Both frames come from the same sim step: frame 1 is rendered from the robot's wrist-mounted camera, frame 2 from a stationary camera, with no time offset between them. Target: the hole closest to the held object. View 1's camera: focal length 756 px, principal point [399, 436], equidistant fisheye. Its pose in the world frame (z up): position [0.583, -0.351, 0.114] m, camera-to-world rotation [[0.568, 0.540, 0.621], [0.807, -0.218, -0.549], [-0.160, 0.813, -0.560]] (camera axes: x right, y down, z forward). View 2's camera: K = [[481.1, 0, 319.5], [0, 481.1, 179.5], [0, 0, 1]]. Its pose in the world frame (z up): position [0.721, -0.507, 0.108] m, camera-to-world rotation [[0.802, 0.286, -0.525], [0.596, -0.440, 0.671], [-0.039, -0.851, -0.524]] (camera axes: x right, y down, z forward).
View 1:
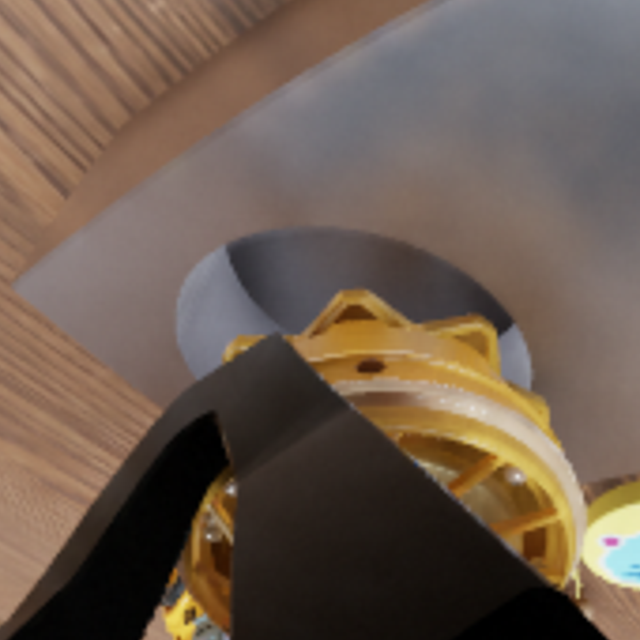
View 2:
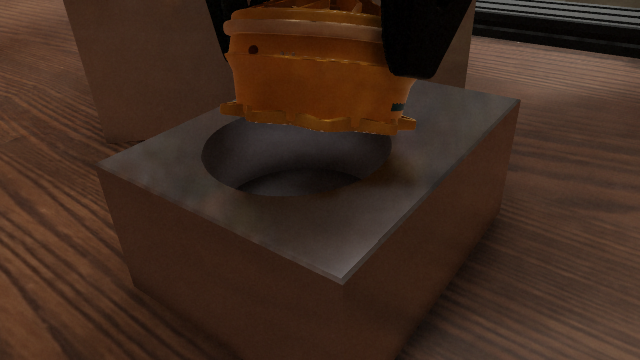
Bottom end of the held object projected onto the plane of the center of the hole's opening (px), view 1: [381, 394]
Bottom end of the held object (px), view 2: [317, 120]
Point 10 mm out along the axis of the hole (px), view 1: [332, 422]

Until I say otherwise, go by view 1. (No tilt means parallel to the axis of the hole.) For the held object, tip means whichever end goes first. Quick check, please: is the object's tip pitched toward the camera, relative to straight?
No
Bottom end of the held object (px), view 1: [371, 441]

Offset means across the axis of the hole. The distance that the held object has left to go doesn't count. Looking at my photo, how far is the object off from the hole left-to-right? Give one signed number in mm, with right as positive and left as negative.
+5.9 mm

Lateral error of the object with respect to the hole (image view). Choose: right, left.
Right
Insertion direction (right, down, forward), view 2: [0.04, 0.85, 0.52]
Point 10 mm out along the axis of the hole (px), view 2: [293, 110]
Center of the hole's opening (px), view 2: [296, 143]
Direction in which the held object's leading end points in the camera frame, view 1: [-0.06, -0.65, 0.75]
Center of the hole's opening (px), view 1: [346, 367]

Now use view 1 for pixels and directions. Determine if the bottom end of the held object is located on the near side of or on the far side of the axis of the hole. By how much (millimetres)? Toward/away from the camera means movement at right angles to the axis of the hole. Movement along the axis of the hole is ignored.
4.4 mm to the far side

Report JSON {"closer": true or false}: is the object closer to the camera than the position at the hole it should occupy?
{"closer": false}

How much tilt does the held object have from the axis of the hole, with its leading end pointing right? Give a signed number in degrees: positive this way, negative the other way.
-9.3

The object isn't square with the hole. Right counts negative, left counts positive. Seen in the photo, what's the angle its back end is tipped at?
-9.3°
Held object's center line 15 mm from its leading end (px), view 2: [322, 62]
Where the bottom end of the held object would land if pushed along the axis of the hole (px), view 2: [319, 149]

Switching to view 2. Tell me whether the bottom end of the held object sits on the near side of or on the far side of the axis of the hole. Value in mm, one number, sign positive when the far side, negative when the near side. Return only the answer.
-3.9

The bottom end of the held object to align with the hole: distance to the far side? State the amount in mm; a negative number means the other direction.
3.9
